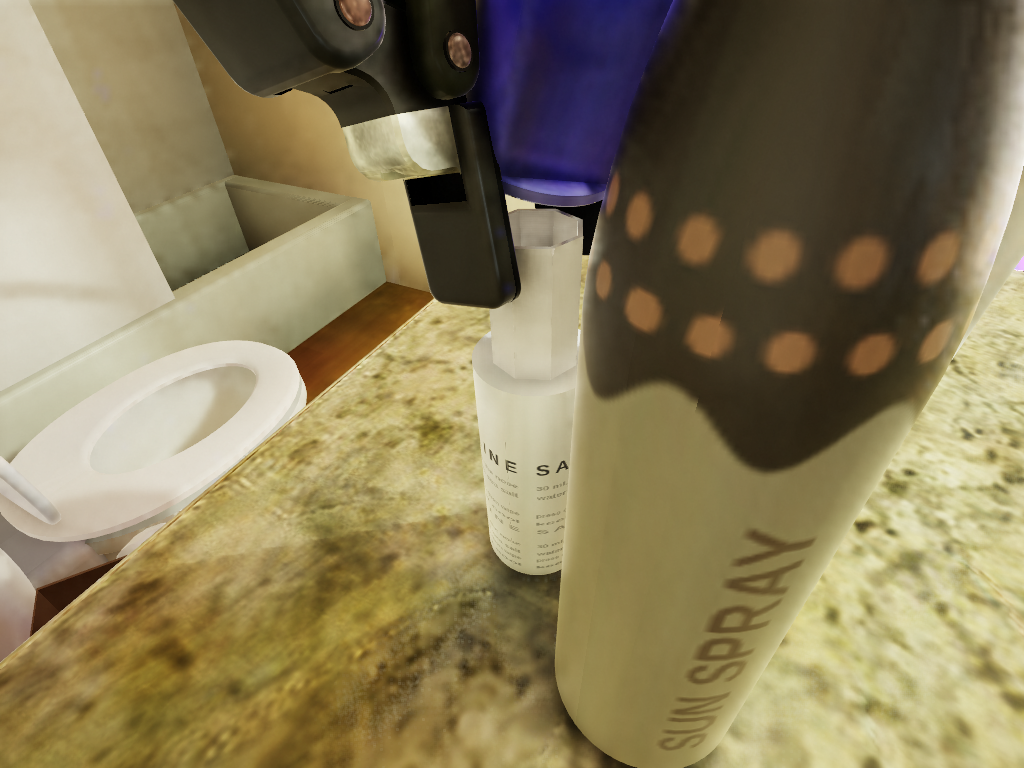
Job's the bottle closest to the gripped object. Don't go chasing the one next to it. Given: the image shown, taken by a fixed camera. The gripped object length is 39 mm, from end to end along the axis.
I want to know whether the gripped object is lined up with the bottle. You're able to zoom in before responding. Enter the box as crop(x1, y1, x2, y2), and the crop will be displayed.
crop(380, 0, 780, 400)
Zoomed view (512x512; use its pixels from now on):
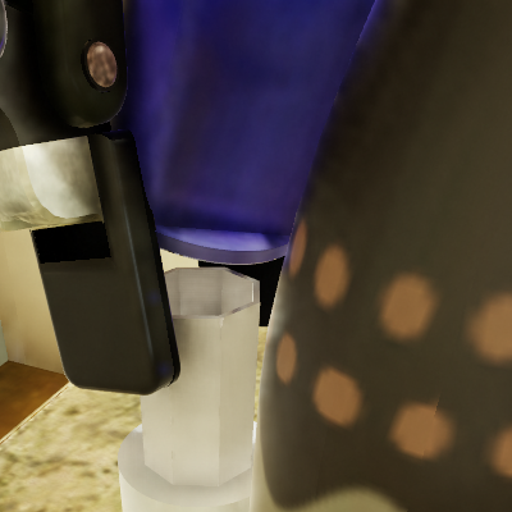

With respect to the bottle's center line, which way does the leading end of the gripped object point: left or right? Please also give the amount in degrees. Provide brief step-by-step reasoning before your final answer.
Leading end at (198,209)
20 mm back along its center line: (231,76)
If it were straight, that would be at (198,69)
The difference has a component of 32.9 px right
At about 6.85 px/mm, that's 32.9 / 6.85 = 4.8 mm
Its upper end leans asin(4.8 / 20) = 14° that way, so its leading end points left
=> 14° left

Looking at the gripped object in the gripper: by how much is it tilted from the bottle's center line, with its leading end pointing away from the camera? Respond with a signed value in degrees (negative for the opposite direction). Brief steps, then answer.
If it were straight, the gripped object would be seen about 73° from end-on
It's seen about 66° from end-on
Its upper end leans 73 - 66 = 7° towards the camera, so its leading end points away from the camera
=> 7
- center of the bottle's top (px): (197,291)
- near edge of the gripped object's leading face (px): (195,261)
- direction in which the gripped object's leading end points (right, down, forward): [-0.21, 0.67, 0.71]
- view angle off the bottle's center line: 67°
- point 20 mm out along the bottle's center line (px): (196,172)
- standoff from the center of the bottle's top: 14.4 mm
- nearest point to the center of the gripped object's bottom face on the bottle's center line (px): (197,208)
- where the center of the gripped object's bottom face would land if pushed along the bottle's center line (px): (199,291)
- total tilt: 15°
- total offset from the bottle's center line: 0.4 mm
